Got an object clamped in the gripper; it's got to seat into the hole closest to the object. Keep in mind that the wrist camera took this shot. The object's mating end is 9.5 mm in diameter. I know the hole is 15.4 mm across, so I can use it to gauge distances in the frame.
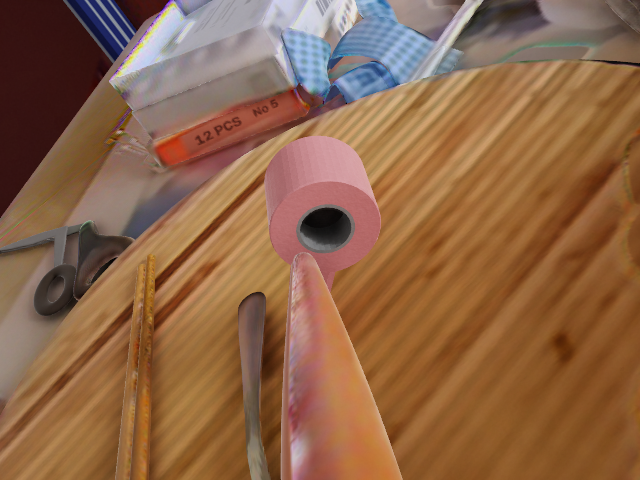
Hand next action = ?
Move the object 8 mm to the right. Then slide it straight in.
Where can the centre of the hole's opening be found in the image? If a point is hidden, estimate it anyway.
[325, 229]
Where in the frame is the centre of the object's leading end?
[302, 257]
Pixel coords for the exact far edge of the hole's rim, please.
[329, 249]
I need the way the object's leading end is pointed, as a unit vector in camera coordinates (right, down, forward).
[-0.12, -0.57, 0.82]
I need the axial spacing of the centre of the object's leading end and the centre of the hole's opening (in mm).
10
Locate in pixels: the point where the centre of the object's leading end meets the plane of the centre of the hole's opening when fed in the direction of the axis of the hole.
[299, 237]
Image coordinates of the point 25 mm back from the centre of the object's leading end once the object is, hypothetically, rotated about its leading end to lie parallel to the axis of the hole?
[312, 315]
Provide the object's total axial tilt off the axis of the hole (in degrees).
0
